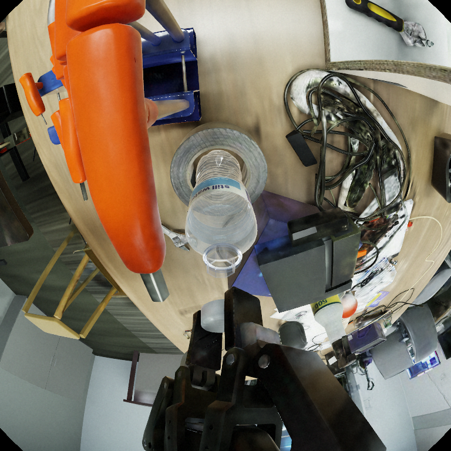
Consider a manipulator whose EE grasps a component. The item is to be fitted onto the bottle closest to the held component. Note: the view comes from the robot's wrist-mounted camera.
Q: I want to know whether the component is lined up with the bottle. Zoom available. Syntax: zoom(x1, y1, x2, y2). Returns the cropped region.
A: zoom(180, 240, 280, 340)
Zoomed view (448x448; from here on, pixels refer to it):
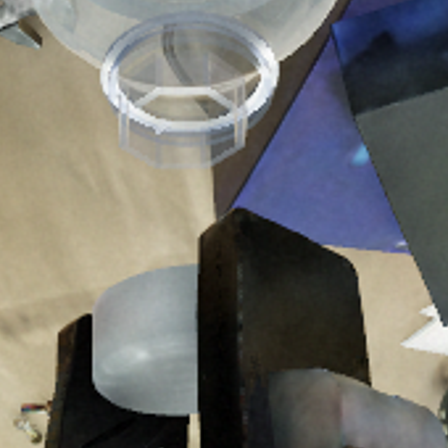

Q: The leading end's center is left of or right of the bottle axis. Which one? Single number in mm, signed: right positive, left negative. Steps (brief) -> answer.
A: Leading end at (188, 310), bottle at (181, 131)
Gap along the axis ≈ 32.7 mm
Pushed straight on, it lands at (183, 130)
Its miss has a component of 1.6 px right
Scale that way ≈ 6.29 px/mm
Offset = 1.6 / 6.29 = 0.3 mm
Final answer: 0.3

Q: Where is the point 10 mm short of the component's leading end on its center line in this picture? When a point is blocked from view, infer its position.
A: (196, 376)

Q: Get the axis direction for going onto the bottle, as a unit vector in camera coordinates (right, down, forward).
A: [-0.04, -0.62, 0.79]

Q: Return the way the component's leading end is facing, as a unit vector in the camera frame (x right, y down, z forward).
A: [-0.11, -0.65, 0.75]

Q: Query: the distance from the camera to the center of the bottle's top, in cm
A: 15.0 cm

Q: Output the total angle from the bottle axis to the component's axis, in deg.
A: 5 degrees
